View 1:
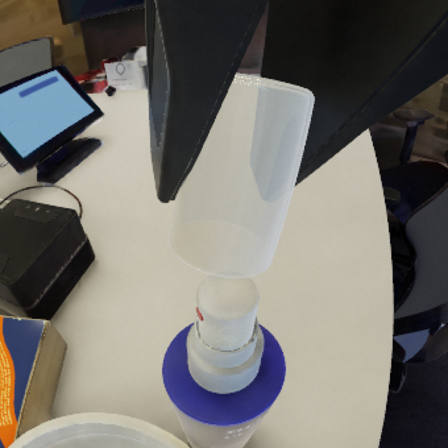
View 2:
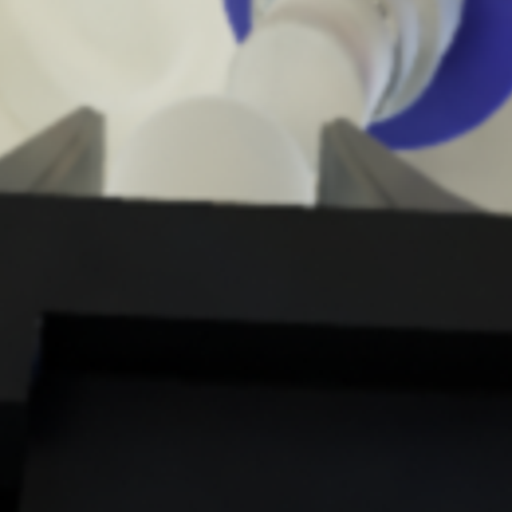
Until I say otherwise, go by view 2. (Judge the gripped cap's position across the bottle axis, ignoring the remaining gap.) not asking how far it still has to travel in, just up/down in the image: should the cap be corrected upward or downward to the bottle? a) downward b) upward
b

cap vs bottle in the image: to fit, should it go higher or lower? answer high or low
high

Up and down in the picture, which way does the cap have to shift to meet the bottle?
Up

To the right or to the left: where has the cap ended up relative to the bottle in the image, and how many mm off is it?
To the left, 3.5 mm

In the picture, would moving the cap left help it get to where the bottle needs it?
No

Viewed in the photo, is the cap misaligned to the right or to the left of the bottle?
Left

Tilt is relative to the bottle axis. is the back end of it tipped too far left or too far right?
right

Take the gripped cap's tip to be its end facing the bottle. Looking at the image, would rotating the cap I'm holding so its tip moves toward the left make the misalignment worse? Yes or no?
Yes

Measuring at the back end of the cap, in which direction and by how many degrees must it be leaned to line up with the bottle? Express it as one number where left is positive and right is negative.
+16°

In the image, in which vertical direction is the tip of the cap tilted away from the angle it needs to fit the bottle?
Down

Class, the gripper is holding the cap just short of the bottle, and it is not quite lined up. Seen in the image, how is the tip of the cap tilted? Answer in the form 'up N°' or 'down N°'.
down 7°

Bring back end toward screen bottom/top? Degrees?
Toward screen bottom, 7°
